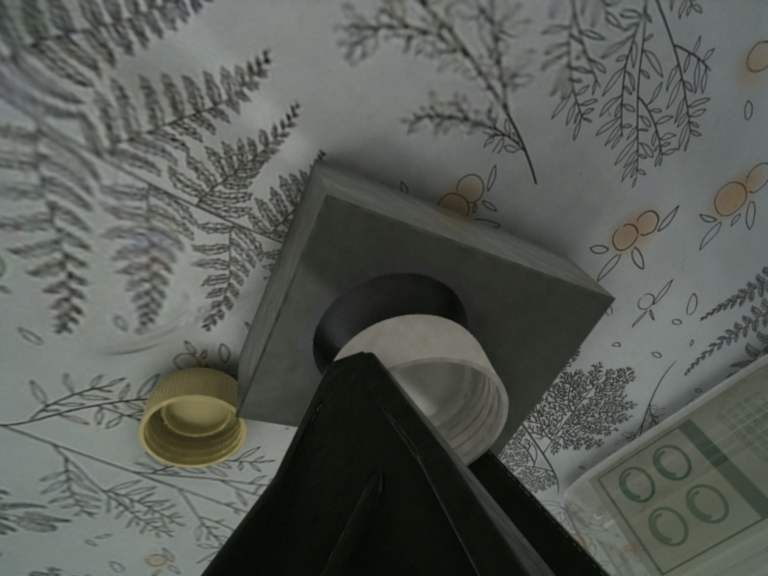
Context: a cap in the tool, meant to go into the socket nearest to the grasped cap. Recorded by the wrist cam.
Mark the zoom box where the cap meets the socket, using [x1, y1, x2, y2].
[220, 160, 560, 500]
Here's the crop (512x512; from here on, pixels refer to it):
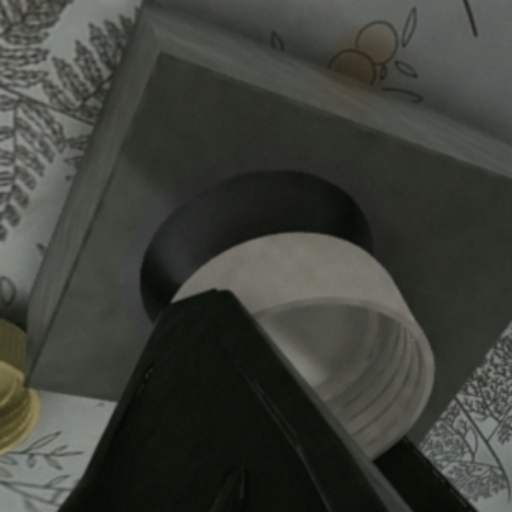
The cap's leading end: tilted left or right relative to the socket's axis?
Right
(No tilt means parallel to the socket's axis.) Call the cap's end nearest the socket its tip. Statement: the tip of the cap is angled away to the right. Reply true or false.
true
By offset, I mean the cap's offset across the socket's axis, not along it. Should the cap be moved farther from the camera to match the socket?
No
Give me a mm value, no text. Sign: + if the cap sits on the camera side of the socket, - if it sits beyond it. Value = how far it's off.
-4.8
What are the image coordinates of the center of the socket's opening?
[259, 273]
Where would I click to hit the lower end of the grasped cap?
[279, 326]
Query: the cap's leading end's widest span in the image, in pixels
239
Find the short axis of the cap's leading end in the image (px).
172
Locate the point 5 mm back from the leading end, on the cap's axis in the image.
[286, 347]
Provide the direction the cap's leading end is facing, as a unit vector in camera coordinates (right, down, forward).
[-0.18, -0.53, 0.83]
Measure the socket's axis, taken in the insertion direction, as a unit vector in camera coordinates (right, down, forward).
[-0.21, -0.51, 0.83]
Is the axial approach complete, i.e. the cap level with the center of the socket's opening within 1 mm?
No
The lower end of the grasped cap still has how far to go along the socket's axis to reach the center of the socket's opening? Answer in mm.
8.6 mm
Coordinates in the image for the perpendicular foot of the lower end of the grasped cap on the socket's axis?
[271, 306]
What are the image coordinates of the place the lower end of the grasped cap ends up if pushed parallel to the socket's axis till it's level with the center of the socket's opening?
[267, 293]
